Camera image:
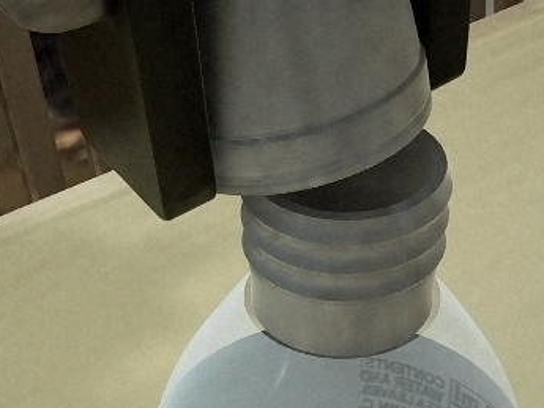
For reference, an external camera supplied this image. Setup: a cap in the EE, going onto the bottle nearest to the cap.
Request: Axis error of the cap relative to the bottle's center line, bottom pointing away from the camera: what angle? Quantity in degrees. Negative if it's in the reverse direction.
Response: -6

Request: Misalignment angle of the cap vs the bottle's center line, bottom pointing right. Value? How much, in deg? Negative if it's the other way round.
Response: +12

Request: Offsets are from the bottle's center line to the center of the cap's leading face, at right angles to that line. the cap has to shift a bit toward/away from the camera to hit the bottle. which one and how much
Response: toward, 1 mm

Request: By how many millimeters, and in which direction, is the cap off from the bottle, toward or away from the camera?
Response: 1 mm away from the camera

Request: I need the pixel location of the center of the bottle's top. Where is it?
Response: [345, 160]

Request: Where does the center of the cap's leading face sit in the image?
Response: [298, 128]

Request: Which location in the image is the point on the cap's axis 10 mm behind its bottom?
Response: [281, 50]

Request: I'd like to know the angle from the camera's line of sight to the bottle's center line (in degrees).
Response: 58

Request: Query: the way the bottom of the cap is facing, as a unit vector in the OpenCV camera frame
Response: [0.22, 0.74, 0.63]

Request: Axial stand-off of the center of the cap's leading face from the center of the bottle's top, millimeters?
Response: 4 mm

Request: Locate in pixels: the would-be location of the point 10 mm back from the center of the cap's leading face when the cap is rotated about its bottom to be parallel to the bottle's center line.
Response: [298, 52]

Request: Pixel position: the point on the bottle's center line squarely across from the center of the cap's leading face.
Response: [346, 135]

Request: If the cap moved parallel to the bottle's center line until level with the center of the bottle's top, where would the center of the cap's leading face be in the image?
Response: [298, 154]
